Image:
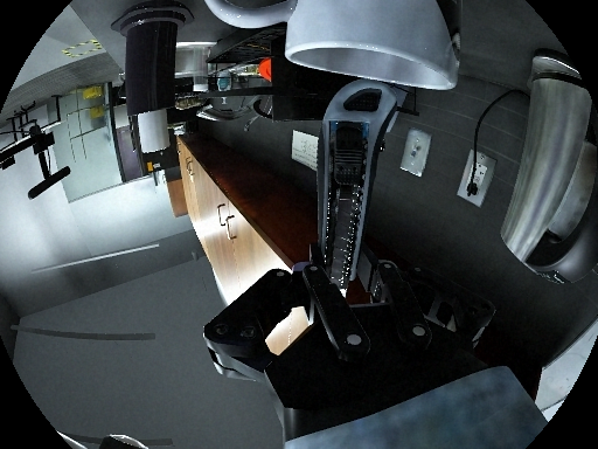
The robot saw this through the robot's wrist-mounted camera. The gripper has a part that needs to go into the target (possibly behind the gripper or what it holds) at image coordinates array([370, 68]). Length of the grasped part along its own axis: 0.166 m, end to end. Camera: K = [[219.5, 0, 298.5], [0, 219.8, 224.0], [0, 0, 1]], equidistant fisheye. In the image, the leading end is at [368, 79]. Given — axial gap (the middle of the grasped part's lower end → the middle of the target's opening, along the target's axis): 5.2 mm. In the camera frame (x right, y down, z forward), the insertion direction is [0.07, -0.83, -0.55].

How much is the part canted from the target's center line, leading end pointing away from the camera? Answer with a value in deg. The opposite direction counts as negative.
1
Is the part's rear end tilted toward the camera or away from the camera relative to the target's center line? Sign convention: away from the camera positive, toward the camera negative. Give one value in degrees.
-1
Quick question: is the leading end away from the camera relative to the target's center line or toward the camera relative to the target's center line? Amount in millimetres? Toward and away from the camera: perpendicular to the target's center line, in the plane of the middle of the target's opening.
Can't tell exactly from this view: probably between 1.0 mm toward and 16.0 mm away. I'd look again from closer, or from another side.
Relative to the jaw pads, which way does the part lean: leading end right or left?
left
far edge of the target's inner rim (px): [369, 77]
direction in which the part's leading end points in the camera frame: [-0.01, -0.86, -0.51]
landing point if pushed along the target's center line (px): [369, 71]
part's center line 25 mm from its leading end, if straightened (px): [363, 121]
